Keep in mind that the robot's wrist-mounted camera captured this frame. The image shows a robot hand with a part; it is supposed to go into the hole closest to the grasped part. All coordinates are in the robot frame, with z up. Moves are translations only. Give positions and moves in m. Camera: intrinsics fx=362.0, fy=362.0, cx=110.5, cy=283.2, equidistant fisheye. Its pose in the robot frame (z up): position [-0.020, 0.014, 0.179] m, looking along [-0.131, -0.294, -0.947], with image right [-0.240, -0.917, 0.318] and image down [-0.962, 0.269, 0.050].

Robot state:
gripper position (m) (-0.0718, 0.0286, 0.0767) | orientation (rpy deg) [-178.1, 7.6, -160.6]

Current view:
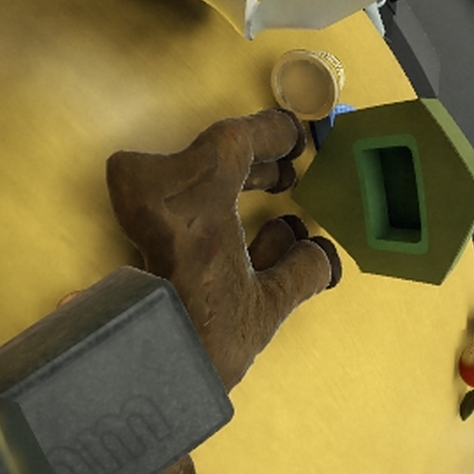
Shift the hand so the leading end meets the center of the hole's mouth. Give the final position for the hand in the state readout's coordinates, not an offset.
(-0.0485, -0.1206, 0.0699)

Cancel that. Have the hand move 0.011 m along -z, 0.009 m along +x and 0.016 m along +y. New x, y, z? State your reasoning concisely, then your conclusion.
Now at (-0.0718, 0.0286, 0.0767)
Move by (0.0090, 0.0160, -0.0110)
x: -0.0718 + 0.0090 = -0.0628
y: 0.0286 + 0.0160 = 0.0446
z: 0.0767 - 0.0110 = 0.0657
=> (-0.0628, 0.0446, 0.0657)
